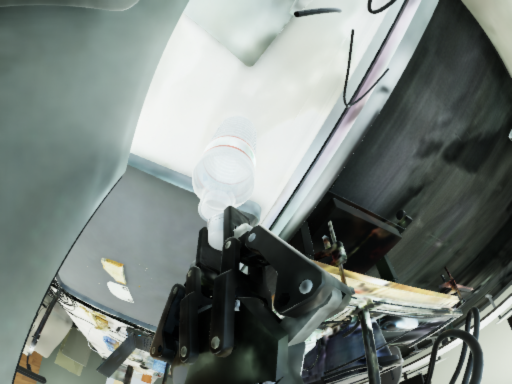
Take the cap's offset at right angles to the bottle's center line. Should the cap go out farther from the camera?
No
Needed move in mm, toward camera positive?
8.4 mm
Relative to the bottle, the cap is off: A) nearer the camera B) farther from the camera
B
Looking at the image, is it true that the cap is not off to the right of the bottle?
No
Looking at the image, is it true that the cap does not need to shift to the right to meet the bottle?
Yes
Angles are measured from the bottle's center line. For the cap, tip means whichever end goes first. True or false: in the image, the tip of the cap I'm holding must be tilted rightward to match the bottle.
True
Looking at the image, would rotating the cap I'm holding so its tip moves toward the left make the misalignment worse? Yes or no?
Yes
